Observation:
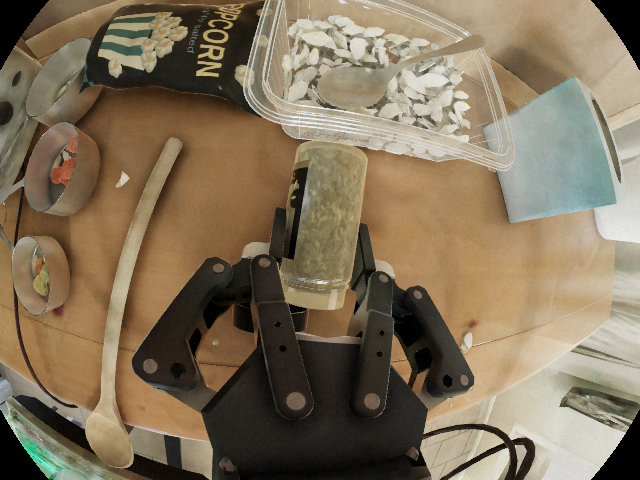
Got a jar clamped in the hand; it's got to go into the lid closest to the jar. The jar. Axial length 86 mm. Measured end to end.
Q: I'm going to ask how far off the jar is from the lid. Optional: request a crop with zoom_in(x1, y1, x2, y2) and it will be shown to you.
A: zoom_in(170, 140, 450, 420)
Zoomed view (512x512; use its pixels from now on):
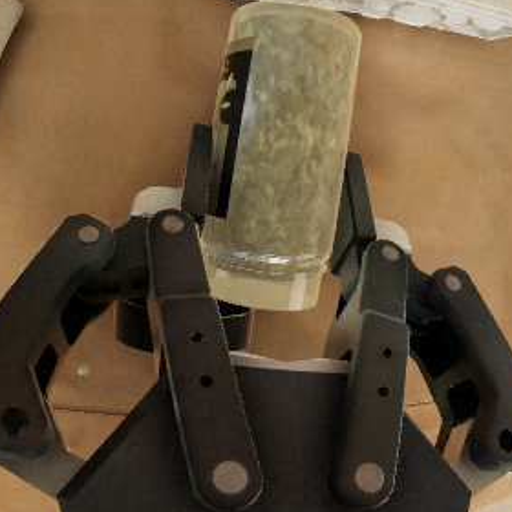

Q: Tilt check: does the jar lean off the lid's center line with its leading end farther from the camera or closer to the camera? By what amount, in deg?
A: 4° farther

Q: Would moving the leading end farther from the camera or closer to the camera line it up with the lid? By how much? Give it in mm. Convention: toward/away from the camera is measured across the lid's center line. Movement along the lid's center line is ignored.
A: Can't tell exactly from this view: somewhere between 5.0 mm closer and 8.0 mm farther. A closer look or another angle would help.

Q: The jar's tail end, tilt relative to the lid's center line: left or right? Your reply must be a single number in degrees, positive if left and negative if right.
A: -1

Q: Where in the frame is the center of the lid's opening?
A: [185, 300]

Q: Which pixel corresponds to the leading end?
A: [256, 292]

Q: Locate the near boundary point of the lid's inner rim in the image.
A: [177, 314]

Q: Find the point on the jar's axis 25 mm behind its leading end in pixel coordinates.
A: [268, 213]

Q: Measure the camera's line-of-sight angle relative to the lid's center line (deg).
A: 79

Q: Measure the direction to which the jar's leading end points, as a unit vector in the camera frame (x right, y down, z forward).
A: [-0.15, 0.99, -0.02]

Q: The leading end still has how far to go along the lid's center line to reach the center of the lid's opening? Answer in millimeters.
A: 5.9 mm

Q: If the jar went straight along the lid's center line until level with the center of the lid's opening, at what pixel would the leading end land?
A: [254, 310]
